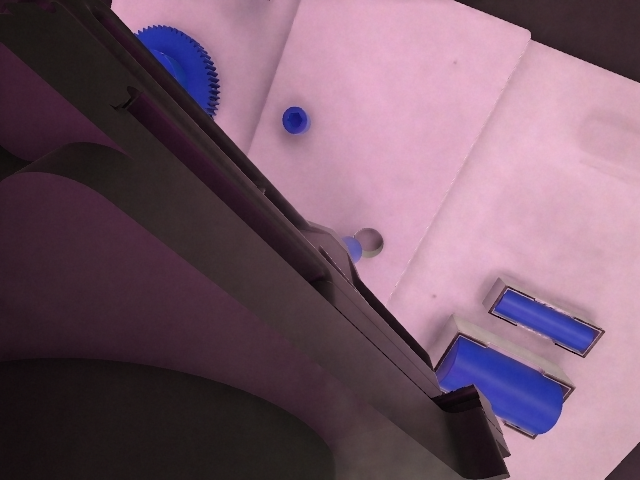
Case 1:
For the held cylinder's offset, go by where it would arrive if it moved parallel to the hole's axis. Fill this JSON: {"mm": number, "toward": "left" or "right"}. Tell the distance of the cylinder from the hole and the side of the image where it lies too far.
{"mm": 10.2, "toward": "left"}

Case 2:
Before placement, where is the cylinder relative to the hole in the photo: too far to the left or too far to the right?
It's too far to the left.

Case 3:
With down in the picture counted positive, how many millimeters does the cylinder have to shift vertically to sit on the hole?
-3.5 mm

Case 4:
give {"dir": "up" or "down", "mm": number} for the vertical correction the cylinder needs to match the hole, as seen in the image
{"dir": "up", "mm": 3.5}
